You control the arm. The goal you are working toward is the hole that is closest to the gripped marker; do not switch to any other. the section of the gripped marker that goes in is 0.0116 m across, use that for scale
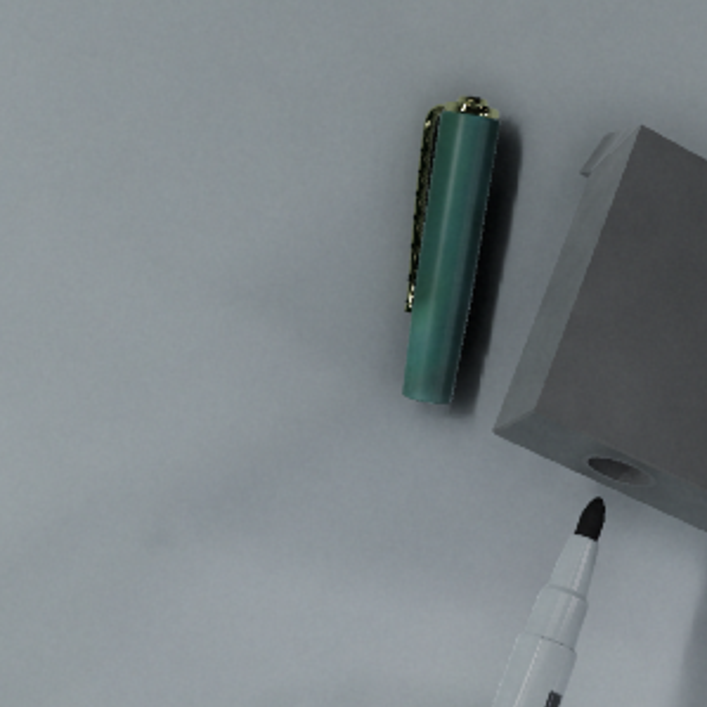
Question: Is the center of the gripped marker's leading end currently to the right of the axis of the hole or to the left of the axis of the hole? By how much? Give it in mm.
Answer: 1.7 mm left
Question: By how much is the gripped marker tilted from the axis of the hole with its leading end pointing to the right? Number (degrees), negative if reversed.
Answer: 0
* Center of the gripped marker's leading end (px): (599, 498)
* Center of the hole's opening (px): (618, 471)
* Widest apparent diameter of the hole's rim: 66 px
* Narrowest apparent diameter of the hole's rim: 18 px
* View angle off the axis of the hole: 74°
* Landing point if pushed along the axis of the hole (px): (610, 468)
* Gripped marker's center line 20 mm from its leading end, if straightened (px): (564, 597)
